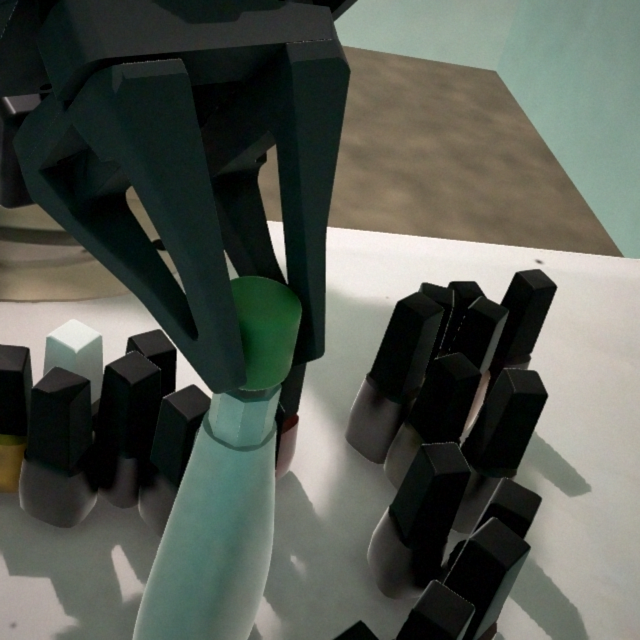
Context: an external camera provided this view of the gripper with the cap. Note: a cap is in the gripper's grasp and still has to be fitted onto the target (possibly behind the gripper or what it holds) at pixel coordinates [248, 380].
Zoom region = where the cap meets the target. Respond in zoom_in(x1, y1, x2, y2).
zoom_in(160, 270, 310, 420)
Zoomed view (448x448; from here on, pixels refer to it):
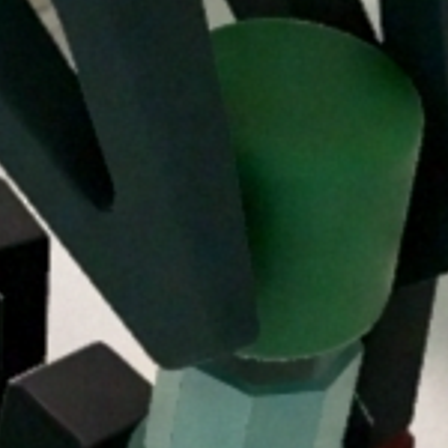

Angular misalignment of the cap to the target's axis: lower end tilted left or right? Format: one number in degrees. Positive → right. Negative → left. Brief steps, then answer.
Lower end at (261, 283)
20 mm back along its center line: (290, 105)
If it were straight, that would be at (296, 108)
The difference has a component of 6.0 px left
At about 11.73 px/mm, that's 6.0 / 11.73 = 0.5 mm
Its tail end leans asin(0.5 / 20) = 1° that way, so its lower end points right
Final answer: 1

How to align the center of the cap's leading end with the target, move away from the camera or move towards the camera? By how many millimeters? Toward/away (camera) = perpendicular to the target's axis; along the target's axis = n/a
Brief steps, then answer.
Lower end at (261, 283), target at (265, 329)
Gap along the axis ≈ 4.0 mm
Pushed straight on, it lands at (255, 316)
Its miss has a component of 11.2 px away from the camera
Scale that way ≈ 7.31 px/mm
Offset = 11.2 / 7.31 = 1.5 mm
Final answer: Towards, 1.5 mm

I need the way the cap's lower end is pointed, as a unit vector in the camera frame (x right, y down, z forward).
[-0.17, 0.79, 0.59]

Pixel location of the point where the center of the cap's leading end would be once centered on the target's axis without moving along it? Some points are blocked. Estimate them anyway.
(271, 296)
